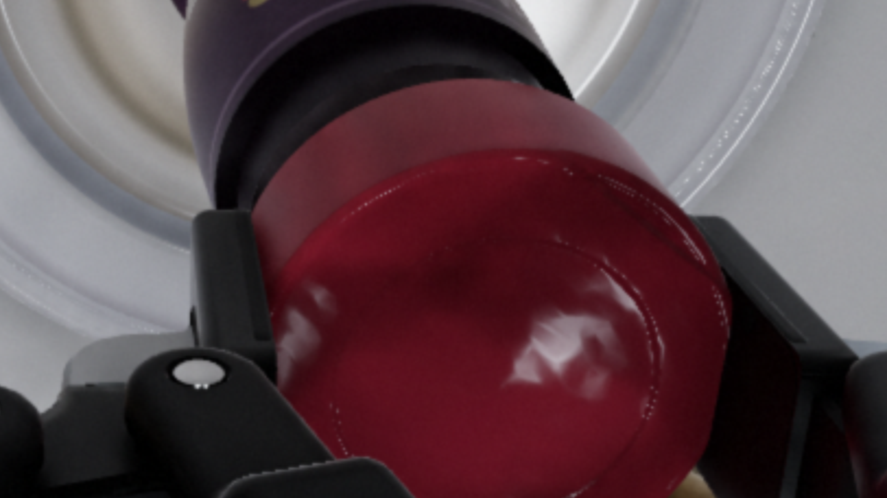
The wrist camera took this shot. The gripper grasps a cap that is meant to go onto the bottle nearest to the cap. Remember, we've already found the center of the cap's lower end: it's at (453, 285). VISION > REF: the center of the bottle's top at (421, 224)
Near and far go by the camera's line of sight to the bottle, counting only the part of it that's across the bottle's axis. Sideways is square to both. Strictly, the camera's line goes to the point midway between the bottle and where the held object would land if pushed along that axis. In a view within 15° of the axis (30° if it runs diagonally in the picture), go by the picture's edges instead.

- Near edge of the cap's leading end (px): (368, 99)
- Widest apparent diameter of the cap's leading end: 446 px
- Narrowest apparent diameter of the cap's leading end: 385 px
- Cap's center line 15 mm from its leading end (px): (482, 354)
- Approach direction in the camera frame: [-0.10, -0.44, 0.89]
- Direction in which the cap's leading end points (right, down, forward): [-0.05, -0.38, 0.92]
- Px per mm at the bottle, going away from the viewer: 7.1
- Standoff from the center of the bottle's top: 13.9 mm
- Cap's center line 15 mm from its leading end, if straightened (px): (489, 362)
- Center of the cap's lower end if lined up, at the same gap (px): (450, 285)

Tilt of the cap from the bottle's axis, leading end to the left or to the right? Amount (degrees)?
1° right

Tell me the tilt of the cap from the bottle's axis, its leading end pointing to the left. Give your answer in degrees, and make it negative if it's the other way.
-1

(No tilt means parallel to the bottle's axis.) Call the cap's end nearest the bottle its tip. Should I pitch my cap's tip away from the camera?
No.

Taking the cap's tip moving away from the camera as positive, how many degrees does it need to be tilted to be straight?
-5°
